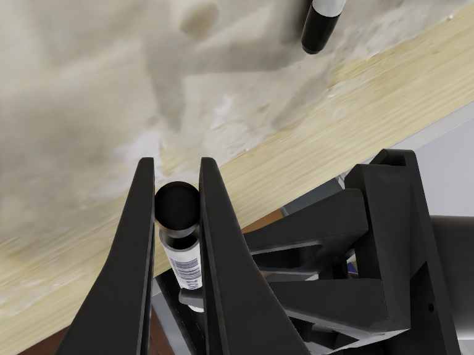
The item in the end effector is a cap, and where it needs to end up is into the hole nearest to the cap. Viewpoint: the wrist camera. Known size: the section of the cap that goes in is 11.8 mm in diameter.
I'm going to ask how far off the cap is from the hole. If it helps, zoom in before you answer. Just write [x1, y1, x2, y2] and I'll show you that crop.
[120, 170, 240, 290]
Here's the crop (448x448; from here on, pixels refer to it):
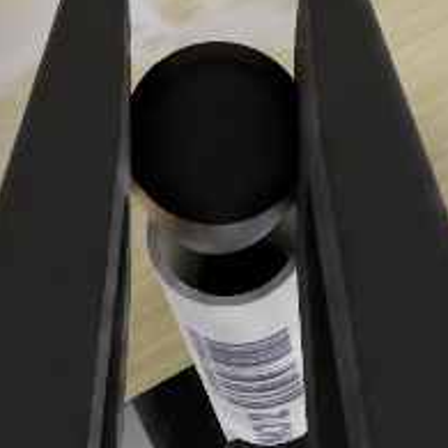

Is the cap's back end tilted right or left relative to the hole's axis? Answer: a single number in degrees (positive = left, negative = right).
-2

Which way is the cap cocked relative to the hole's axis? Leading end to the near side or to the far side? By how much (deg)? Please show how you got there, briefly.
If it were straight, the cap would be seen about 22° from end-on
It's seen about 9° from end-on
Its back end leans 22 - 9 = 13° to the near side, so its leading end points to the far side
So: far side, 13°

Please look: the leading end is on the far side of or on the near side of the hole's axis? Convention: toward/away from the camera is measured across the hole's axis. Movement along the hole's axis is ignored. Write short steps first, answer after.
Leading end at (217, 184), hole at (227, 227)
Gap along the axis ≈ 6.5 mm
Pushed straight in, it lands at (225, 210)
Its miss has a component of 16.9 px to the far side
Scale that way ≈ 10.93 px/mm
Offset = 16.9 / 10.93 = 1.5 mm
So: far side
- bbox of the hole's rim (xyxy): [157, 161, 298, 295]
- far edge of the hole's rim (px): (209, 164)
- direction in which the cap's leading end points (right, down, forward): [-0.11, 0.24, 0.96]
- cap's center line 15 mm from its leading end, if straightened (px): (197, 114)
